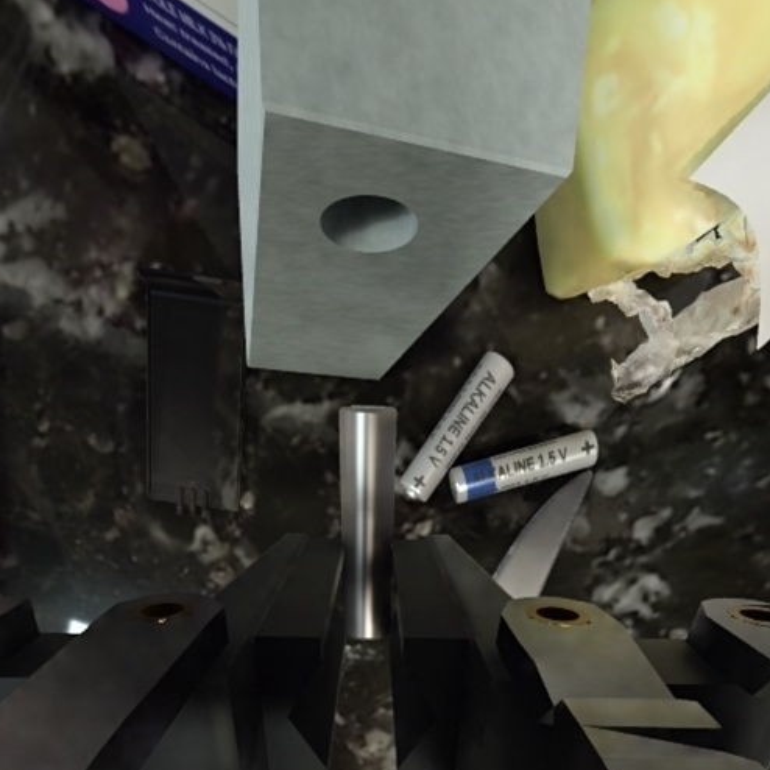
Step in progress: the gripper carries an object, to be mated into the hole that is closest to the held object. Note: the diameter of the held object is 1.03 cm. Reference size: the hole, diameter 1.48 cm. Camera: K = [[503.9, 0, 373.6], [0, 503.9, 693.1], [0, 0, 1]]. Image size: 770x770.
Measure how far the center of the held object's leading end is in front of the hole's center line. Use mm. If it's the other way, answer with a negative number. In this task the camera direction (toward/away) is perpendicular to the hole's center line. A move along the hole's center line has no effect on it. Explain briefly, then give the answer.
Leading end at [368, 406], hole at [369, 226]
Gap along the axis ≈ 22.9 mm
Pushed straight in, it lands at [370, 249]
Its miss has a component of 23.4 px away from the viewer
Scale that way ≈ 3.52 px/mm
Offset = 23.4 / 3.52 = 6.6 mm
So: -6.6
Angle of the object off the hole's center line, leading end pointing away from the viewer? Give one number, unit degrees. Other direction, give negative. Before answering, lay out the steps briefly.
If it were straight, the object would be seen about 78° from end-on
It's seen about 90° from end-on
Its tail end leans 90 - 78 = 12° away from the viewer, so its leading end points toward the viewer
So: -12
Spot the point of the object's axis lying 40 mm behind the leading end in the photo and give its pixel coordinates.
[367, 617]
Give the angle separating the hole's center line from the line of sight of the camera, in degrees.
65 degrees
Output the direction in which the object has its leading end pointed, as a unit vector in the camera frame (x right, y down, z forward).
[0.01, -0.86, -0.50]
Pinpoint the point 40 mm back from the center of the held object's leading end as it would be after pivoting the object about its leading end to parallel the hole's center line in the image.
[364, 628]
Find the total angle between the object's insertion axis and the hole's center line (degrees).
12 degrees
